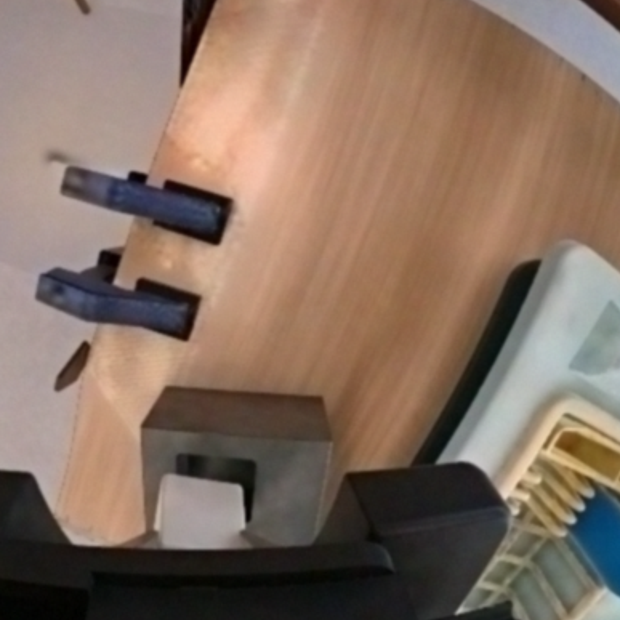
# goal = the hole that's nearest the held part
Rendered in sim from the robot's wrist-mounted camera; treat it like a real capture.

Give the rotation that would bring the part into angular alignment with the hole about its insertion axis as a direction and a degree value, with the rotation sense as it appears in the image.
anticlockwise 8 deg

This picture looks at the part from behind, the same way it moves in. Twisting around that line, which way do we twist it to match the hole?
Counterclockwise.

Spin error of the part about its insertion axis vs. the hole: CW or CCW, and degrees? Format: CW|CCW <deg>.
CW 8

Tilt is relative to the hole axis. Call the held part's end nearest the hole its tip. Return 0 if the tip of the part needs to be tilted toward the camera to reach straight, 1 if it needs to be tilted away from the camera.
0

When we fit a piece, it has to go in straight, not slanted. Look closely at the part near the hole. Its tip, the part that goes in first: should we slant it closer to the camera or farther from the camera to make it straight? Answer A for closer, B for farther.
A

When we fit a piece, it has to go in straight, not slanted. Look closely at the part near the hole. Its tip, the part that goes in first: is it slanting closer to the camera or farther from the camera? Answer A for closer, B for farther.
B

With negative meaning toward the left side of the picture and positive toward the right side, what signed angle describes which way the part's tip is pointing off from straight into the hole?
-7°

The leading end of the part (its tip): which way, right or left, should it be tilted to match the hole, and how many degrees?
Right, 7°

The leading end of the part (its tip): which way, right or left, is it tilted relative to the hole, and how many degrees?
Left, 7°

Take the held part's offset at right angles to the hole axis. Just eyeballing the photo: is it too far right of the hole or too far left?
It's too far left.

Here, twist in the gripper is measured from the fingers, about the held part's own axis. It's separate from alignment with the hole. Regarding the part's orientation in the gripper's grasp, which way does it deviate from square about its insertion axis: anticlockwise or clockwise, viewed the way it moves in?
Clockwise

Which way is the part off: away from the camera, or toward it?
away

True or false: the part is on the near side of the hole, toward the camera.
False
